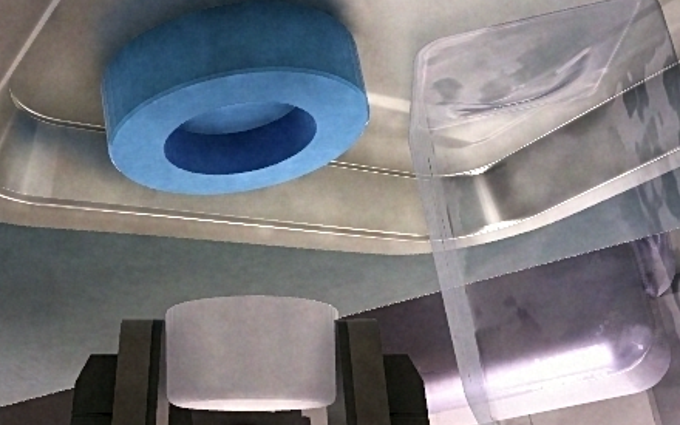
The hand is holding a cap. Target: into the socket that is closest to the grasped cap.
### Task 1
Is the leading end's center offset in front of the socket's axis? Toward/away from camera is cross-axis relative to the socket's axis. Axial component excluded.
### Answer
Yes
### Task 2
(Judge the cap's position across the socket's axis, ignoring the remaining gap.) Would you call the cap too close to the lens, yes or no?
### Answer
Yes
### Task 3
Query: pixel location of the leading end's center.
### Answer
(251, 312)
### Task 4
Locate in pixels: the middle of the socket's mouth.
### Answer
(240, 141)
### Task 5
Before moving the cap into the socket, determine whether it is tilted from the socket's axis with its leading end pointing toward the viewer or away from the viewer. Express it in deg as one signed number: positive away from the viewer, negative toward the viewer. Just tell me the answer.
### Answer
-4
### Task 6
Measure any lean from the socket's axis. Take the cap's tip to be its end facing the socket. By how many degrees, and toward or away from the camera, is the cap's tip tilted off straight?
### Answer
4 degrees, toward the camera.
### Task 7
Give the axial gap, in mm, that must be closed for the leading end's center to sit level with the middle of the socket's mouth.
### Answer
38 mm
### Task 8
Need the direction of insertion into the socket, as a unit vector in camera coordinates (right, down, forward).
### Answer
[-0.15, -0.96, 0.25]
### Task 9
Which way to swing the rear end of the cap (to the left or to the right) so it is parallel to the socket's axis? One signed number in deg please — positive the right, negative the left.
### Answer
9
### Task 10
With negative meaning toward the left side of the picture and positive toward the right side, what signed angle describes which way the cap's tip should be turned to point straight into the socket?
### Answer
-9°
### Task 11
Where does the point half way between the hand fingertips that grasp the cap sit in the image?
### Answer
(249, 377)
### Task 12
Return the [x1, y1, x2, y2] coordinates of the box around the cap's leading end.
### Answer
[166, 295, 337, 326]
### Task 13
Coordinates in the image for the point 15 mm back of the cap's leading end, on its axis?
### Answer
(252, 399)
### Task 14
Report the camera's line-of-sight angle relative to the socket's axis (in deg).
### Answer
64 degrees
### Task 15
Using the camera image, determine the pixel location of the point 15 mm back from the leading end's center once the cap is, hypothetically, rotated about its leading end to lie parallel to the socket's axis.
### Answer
(265, 397)
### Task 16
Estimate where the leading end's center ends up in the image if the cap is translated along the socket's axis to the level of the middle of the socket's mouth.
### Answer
(219, 115)
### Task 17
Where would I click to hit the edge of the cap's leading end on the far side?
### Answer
(255, 326)
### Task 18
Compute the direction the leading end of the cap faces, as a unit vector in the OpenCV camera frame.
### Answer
[0.00, -0.98, 0.18]
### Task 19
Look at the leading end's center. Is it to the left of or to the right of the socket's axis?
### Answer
Left
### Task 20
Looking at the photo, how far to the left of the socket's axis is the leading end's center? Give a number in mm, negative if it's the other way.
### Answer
3
